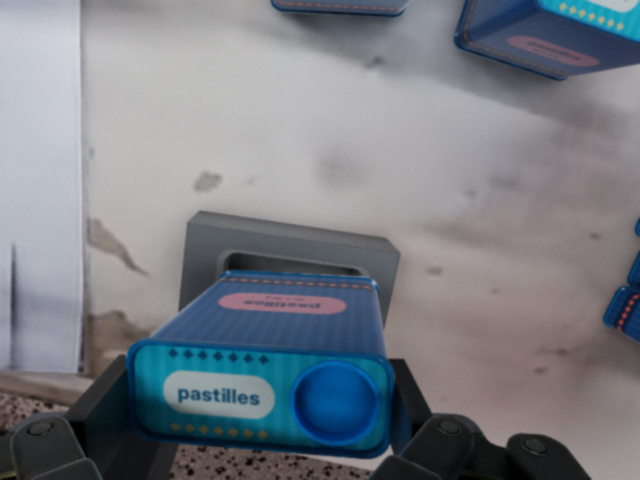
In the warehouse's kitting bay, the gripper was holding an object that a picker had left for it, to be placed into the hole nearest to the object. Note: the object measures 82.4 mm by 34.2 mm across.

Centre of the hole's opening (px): [292, 289]
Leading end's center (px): [297, 305]
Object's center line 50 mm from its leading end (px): [280, 344]
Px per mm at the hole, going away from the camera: 1.6
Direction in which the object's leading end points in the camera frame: [0.08, -0.16, 0.98]
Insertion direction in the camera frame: [-0.08, -0.24, 0.97]
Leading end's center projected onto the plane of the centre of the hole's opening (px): [295, 279]
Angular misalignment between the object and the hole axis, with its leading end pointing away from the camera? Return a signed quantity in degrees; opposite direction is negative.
+5
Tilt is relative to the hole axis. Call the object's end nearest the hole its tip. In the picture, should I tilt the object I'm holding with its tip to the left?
Yes
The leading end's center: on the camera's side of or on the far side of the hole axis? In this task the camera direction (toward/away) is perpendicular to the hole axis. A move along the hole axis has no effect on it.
Camera's side
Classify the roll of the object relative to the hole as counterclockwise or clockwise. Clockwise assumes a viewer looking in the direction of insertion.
Counterclockwise
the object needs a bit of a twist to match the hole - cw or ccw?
cw
